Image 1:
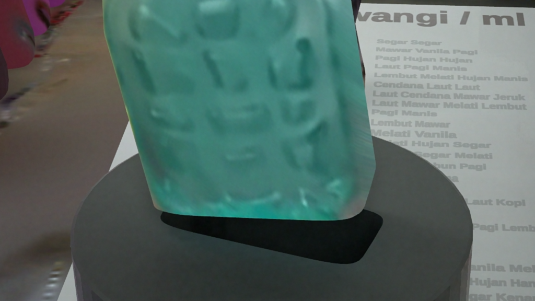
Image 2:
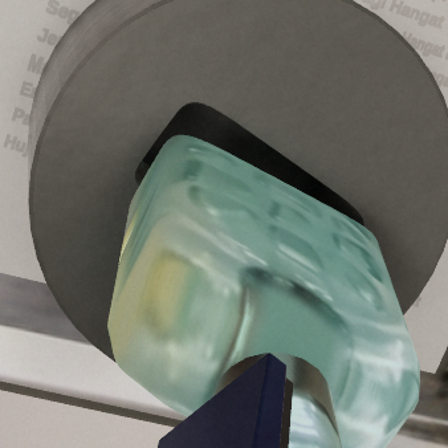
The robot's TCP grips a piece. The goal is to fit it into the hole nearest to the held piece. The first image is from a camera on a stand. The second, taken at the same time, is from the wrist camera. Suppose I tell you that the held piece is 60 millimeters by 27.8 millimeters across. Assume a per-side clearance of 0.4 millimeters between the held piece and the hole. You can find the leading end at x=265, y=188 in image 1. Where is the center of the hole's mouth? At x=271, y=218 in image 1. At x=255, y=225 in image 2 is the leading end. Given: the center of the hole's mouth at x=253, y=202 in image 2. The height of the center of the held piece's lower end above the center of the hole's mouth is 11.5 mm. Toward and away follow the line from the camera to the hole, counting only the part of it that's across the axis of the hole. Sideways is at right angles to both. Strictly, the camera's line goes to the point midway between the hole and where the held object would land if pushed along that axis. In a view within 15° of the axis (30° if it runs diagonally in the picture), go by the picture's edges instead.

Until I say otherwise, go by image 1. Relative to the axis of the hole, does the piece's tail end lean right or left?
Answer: Left

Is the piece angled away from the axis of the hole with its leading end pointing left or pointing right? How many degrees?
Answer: 8° right

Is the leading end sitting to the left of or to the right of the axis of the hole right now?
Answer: Left

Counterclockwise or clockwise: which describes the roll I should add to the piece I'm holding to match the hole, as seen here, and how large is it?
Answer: Clockwise, 8°.

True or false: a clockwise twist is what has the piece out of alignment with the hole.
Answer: False

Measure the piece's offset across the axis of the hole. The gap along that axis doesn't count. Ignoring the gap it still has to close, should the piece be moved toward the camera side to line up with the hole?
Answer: No

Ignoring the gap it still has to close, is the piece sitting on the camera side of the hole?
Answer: Yes

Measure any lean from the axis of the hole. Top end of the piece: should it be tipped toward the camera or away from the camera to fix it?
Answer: away

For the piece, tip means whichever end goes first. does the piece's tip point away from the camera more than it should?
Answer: yes
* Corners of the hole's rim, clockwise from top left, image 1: x=196, y=173, x=389, y=213, x=355, y=269, x=152, y=223
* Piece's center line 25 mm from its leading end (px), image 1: x=249, y=115
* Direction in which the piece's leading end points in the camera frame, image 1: [0.17, 0.79, 0.59]
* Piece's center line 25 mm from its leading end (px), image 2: x=259, y=271
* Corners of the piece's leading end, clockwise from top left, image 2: x=176, y=122, x=385, y=235, x=327, y=318, x=122, y=215
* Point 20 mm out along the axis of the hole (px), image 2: x=270, y=228
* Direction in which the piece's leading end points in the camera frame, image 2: [-0.04, -0.40, 0.92]
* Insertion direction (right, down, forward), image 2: [-0.21, -0.33, 0.92]
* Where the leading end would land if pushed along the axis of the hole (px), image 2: x=246, y=209
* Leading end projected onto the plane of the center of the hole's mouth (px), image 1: x=266, y=223

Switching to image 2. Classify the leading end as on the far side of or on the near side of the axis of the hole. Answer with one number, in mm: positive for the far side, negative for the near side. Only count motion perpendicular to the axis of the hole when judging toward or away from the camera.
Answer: 0.8

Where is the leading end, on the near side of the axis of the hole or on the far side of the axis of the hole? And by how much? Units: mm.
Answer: 0.8 mm to the far side
